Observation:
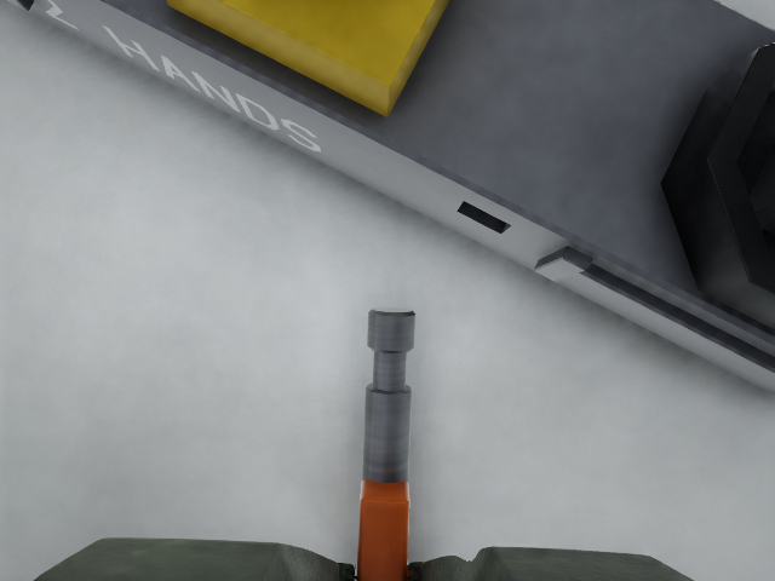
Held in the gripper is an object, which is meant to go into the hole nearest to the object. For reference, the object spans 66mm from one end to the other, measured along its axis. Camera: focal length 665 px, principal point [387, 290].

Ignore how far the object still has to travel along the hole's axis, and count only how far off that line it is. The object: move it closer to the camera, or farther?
Farther
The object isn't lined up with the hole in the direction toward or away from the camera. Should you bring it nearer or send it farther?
Farther
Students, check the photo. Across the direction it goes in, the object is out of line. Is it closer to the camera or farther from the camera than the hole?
Closer
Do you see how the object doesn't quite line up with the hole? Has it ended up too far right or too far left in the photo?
It's ended up too far left.
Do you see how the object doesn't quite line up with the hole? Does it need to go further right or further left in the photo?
It needs to go further right.
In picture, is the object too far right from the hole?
No
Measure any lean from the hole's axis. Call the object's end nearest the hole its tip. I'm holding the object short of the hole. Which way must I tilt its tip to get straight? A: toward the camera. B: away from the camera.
B
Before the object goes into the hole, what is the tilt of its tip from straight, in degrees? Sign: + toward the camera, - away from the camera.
+11°
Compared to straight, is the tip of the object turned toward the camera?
Yes
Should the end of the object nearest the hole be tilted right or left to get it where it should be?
right
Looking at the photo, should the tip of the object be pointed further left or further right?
It should be pointed further right.
